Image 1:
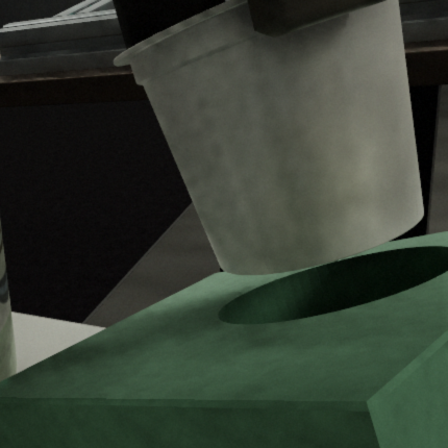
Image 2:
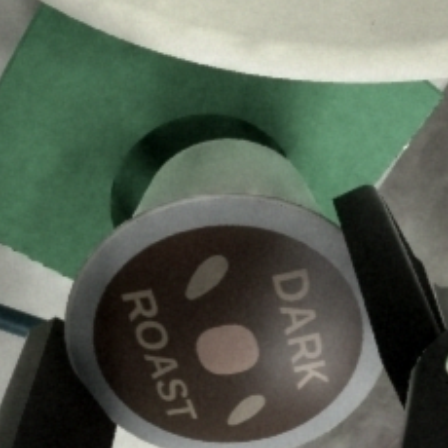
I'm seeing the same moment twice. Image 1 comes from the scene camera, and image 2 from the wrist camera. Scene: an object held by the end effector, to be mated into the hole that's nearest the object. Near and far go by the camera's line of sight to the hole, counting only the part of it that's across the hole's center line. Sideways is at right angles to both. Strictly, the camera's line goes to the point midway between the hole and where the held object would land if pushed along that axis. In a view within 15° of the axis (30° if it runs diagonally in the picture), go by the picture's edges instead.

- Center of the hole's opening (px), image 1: (331, 283)
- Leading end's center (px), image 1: (316, 238)
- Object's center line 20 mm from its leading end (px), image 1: (287, 137)
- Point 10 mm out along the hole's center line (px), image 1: (315, 232)
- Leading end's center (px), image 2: (227, 220)
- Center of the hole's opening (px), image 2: (204, 205)
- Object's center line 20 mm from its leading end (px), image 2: (227, 267)
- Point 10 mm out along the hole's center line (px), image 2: (208, 225)
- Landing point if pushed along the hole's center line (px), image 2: (224, 204)
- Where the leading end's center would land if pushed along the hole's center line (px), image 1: (328, 279)
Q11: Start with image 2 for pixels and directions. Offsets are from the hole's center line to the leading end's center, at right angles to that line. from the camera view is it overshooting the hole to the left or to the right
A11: to the right
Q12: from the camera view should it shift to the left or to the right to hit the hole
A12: to the left
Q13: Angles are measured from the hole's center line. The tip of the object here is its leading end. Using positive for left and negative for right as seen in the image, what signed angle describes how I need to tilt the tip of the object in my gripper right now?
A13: 6°
